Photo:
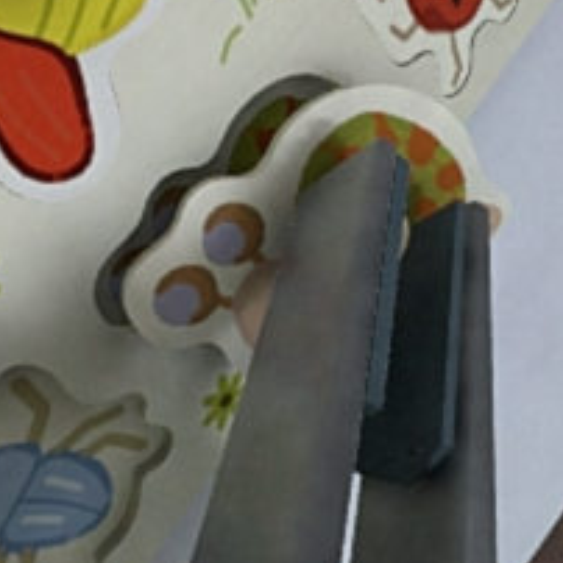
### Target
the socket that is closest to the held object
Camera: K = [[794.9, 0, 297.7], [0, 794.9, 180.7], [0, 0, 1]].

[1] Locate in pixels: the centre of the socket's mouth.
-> (261, 224)

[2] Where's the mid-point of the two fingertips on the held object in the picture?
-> (392, 204)

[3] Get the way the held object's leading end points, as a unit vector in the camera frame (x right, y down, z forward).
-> [-0.34, -0.15, 0.93]

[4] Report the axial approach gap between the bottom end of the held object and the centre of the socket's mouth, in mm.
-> 17.8

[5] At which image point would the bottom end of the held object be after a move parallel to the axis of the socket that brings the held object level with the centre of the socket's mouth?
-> (261, 218)

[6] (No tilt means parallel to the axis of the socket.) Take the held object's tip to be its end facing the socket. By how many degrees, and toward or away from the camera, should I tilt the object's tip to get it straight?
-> 24.5 degrees, toward the camera.

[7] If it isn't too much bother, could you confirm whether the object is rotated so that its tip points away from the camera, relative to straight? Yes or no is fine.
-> Yes
